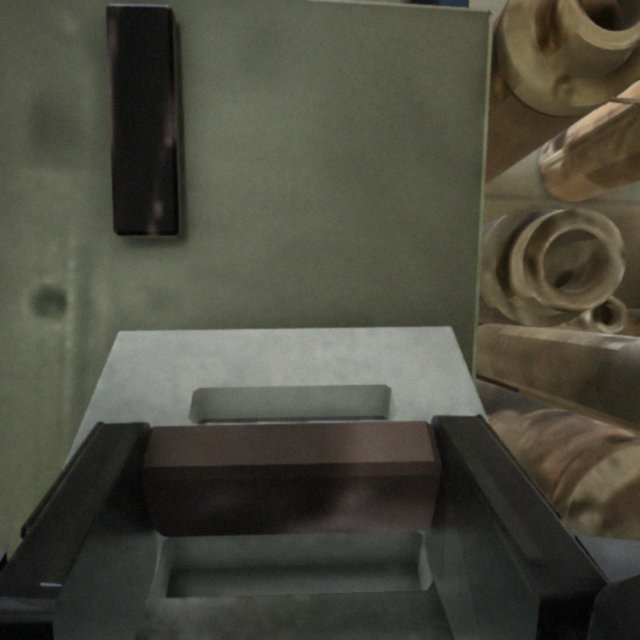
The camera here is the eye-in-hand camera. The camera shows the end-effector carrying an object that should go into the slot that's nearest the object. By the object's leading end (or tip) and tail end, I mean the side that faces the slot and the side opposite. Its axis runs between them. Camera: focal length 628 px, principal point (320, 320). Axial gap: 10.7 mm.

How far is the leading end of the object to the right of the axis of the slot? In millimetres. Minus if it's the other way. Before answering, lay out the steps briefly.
Leading end at (295, 510), slot at (294, 561)
Gap along the axis ≈ 10.7 mm
Pushed straight in, it lands at (296, 558)
Its miss has a component of 2.4 px to the right
Scale that way ≈ 6.69 px/mm
Offset = 2.4 / 6.69 = 0.4 mm
So: +0.4
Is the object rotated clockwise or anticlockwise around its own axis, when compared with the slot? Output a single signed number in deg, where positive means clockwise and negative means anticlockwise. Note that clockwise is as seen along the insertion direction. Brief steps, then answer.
Across its leading end, its midline runs from (159, 514) to (430, 507)
Matched to the slot, that would run from (159, 514) to (430, 506)
So it's rolled about 0°
So: 0
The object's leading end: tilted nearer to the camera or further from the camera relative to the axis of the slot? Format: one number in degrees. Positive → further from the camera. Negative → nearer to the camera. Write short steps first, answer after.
If it were straight, the object would be seen about 40° from end-on
It's seen about 35° from end-on
Its tail end leans 40 - 35 = 5° nearer to the camera, so its leading end points further from the camera
So: +5
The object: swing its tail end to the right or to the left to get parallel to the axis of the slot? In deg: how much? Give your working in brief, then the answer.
Leading end at (295, 510)
10 mm back along its center line: (294, 464)
If it were straight, that would be at (295, 459)
The difference has a component of 0.5 px to the left
At about 7.62 px/mm, that's 0.5 / 7.62 = 0.1 mm
Its tail end leans asin(0.1 / 10) = 1° that way, so its leading end points to the right
So: 1 degree right
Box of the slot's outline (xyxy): [151, 528, 435, 598]
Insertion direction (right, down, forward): [-0.01, 0.84, 0.54]
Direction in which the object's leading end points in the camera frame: [-0.01, 0.79, 0.62]
